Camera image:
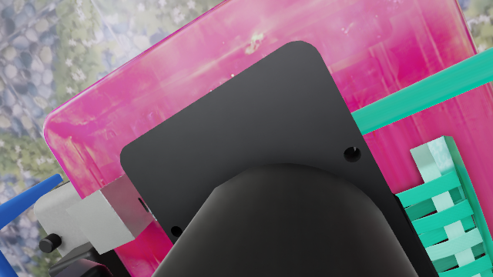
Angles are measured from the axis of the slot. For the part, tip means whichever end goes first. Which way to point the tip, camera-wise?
Toward the camera.
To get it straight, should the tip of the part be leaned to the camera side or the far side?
Lean it 3.5° to the camera side.
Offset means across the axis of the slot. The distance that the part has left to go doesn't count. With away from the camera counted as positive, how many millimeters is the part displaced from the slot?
-2.3 mm
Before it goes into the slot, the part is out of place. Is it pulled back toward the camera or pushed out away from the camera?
Pulled back
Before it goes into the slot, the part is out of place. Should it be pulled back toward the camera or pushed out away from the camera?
Pushed out
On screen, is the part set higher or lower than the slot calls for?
lower
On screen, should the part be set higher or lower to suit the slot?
higher
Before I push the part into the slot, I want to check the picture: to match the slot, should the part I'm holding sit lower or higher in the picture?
higher
